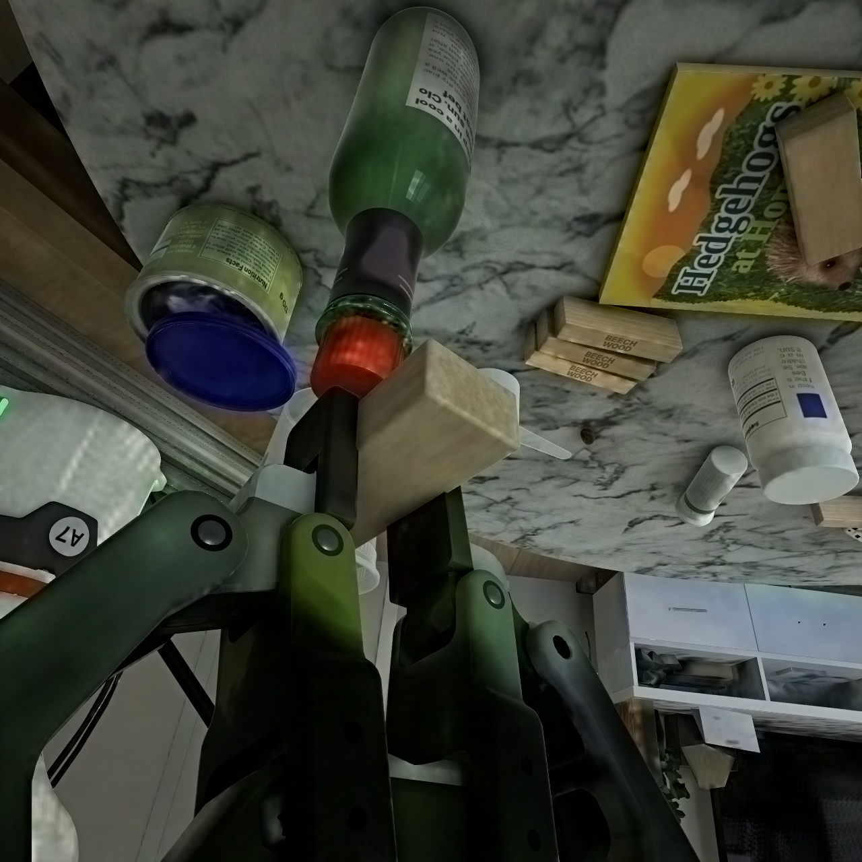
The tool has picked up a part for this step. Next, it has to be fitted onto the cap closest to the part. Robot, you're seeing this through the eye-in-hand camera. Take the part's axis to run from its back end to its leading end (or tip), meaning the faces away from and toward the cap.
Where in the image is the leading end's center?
(372, 446)
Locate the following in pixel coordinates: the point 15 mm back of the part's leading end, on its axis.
(366, 498)
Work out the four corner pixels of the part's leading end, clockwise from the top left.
(258, 489), (429, 334), (518, 392), (335, 520)
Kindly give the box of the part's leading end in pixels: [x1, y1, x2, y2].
[258, 334, 518, 520]
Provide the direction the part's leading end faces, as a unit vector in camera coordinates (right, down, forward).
[0.03, -0.78, 0.63]
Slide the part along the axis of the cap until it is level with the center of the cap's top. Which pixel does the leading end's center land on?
(381, 395)
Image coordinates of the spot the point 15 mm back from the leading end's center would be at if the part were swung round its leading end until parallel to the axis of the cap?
(362, 501)
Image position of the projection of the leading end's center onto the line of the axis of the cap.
(341, 442)
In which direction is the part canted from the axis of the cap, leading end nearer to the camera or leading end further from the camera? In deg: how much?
further, 6 deg
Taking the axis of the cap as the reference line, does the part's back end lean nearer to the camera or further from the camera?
nearer
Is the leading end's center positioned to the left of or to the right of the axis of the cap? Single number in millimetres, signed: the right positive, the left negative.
7.7
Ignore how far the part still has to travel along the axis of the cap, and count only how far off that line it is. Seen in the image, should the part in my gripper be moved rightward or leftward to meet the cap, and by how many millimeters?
Leftward, 7.7 mm
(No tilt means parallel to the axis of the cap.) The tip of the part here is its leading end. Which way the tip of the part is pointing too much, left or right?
It points too much to the left.
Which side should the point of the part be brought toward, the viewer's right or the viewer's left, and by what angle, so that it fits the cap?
The viewer's right, 2°
